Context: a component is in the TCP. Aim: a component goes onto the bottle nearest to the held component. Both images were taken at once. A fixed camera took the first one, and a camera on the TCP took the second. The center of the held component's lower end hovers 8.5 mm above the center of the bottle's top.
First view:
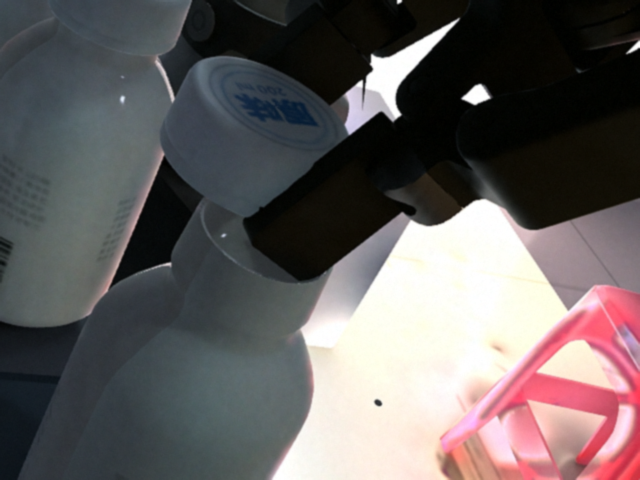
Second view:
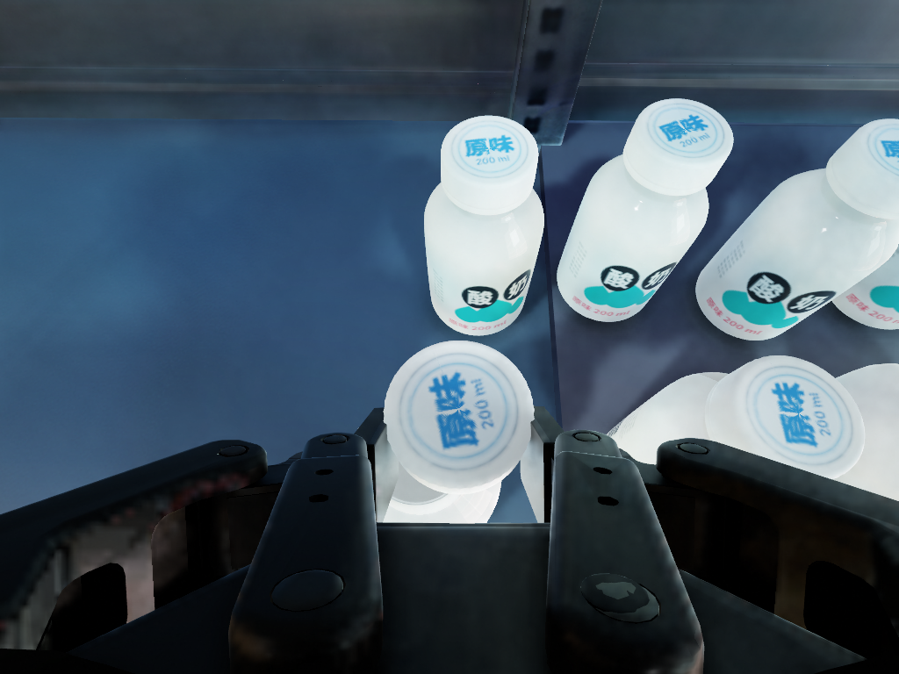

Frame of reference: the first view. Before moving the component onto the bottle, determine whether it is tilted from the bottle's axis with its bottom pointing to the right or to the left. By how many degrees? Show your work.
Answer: Bottom at [242, 166]
10 mm back along its center line: [261, 131]
If it were straight, that would be at [259, 130]
The difference has a component of 1.5 px to the right
At about 4.58 px/mm, that's 1.5 / 4.58 = 0.3 mm
Its top leans asin(0.3 / 10) = 2° that way, so its bottom points to the left
Final answer: 2° left

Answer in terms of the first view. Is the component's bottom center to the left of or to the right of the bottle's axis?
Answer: Left

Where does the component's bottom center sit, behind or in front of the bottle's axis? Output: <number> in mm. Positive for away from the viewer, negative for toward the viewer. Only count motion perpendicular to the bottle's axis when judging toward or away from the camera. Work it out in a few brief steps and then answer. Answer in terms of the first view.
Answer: Bottom at [242, 166], bottle at [267, 234]
Gap along the axis ≈ 8.5 mm
Pushed straight on, it lands at [227, 195]
Its miss has a component of 16.6 px away from the viewer
Scale that way ≈ 2.27 px/mm
Offset = 16.6 / 2.27 = 7.3 mm
Final answer: 7.3
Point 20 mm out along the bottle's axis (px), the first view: [304, 163]
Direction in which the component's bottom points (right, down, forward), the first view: [-0.45, 0.74, 0.50]
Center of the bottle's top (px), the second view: [417, 449]
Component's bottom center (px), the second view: [458, 422]
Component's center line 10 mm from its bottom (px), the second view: [458, 414]
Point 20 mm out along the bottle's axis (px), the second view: [412, 436]
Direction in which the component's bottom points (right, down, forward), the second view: [0.02, 0.38, 0.93]
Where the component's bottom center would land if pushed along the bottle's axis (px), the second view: [458, 428]

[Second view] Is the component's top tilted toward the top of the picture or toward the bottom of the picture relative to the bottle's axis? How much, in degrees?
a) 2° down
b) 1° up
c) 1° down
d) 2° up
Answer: a
